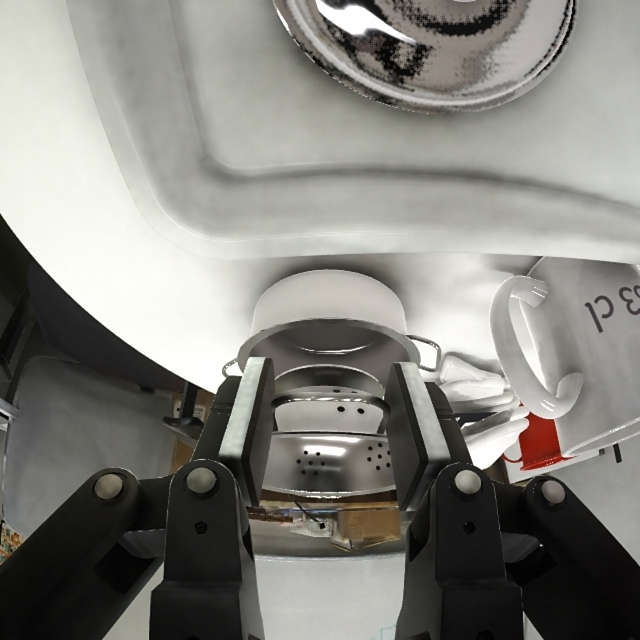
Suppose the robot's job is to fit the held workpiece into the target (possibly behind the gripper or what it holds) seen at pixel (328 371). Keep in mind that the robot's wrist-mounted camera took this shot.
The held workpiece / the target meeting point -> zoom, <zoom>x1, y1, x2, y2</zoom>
<zoom>140, 180, 510, 550</zoom>
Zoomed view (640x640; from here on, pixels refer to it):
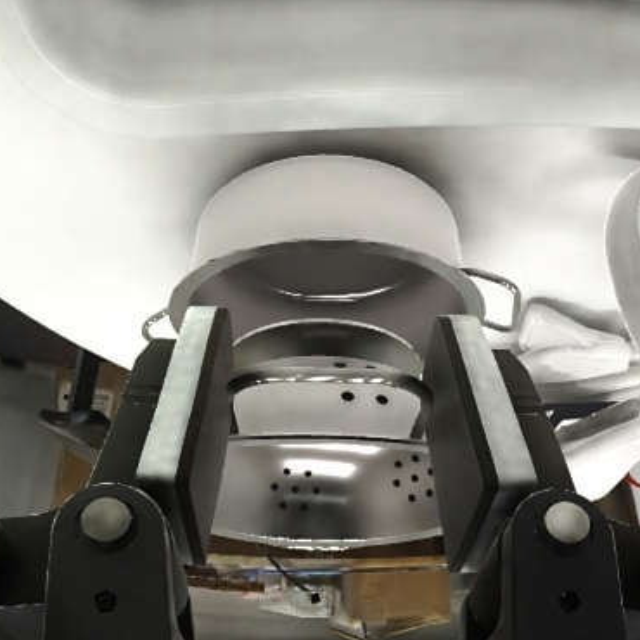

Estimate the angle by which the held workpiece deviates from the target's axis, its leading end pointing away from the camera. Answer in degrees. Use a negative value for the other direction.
7

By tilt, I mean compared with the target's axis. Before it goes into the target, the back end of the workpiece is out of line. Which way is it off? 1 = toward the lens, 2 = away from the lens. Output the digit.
1

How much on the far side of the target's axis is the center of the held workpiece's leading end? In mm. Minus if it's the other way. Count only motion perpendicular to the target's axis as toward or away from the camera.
-10

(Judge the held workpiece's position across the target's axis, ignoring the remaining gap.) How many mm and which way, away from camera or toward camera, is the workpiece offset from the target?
10 mm toward the camera.

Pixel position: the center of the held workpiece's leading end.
(321, 373)

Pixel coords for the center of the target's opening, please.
(326, 330)

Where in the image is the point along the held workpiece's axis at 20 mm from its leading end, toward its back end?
(320, 438)

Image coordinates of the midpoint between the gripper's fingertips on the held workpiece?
(327, 353)

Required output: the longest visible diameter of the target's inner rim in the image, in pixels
284 px

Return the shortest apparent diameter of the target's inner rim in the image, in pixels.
129 px

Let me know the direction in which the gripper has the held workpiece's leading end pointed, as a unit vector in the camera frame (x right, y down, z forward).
[0.02, -0.74, 0.67]

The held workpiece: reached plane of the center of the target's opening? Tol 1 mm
no

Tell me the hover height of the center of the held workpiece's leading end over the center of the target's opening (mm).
19 mm

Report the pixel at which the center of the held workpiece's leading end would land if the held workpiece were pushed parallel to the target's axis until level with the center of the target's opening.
(322, 315)

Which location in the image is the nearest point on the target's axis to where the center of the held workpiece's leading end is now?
(326, 386)

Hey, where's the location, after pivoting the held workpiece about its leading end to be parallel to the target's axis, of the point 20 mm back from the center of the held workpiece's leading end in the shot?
(321, 440)
